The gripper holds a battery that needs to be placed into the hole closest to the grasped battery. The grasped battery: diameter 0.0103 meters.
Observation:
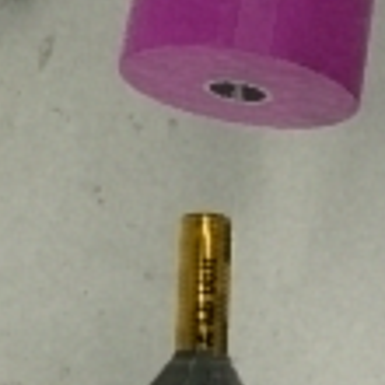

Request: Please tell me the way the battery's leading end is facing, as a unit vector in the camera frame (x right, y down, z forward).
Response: [0.03, -0.99, 0.17]

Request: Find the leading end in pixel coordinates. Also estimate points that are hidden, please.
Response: (205, 217)

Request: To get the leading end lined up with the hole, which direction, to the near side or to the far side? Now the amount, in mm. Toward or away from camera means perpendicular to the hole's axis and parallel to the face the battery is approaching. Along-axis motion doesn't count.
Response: Unclear from this view: probably between 7.0 mm to the far side and 18.0 mm to the far side. I'd look again from closer, or from another side.

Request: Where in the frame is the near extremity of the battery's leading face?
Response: (206, 211)

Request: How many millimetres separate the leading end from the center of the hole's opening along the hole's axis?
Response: 28.9 mm

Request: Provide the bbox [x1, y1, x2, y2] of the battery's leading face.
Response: [179, 211, 232, 222]

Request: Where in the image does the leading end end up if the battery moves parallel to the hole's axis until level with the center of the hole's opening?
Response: (231, 77)

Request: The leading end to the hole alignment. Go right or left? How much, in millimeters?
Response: 1.9 mm right

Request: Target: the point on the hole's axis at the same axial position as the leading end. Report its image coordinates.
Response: (214, 225)

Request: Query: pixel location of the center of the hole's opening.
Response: (237, 91)

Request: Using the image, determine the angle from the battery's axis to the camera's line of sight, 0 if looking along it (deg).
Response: 79

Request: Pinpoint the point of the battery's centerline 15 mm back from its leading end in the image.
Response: (203, 294)
